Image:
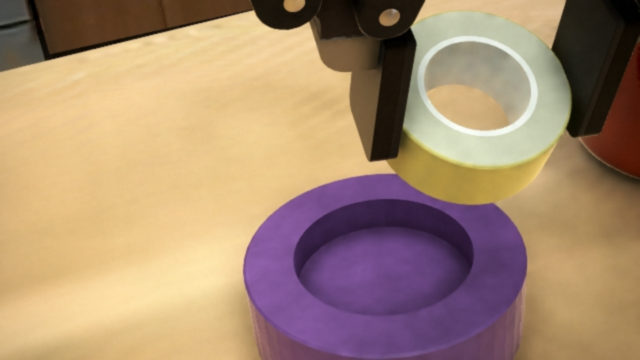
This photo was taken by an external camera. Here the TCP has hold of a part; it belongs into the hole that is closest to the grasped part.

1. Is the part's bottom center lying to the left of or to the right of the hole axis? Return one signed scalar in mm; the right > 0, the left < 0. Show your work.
Bottom at [460, 126], hole at [382, 252]
Gap along the axis ≈ 41.8 mm
Pushed straight in, it lands at [460, 253]
Its miss has a component of 77.4 px to the right
Scale that way ≈ 3.58 px/mm
Offset = 77.4 / 3.58 = 21.6 mm
So: +21.6
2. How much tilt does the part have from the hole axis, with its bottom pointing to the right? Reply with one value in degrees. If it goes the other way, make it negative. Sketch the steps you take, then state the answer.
Bottom at [460, 126]
10 mm back along its center line: [469, 104]
If it were straight, that would be at [460, 91]
The difference has a component of 8.0 px to the right
At about 4.16 px/mm, that's 8.0 / 4.16 = 1.9 mm
Its upper end leans asin(1.9 / 10) = 11° that way, so its bottom points to the left
So: -11
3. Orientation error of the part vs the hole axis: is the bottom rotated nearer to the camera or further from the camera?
further
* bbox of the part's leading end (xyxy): [372, 54, 548, 205]
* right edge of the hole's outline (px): [473, 250]
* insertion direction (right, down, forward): [0.09, 0.82, 0.57]
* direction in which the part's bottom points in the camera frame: [-0.08, 0.48, 0.87]
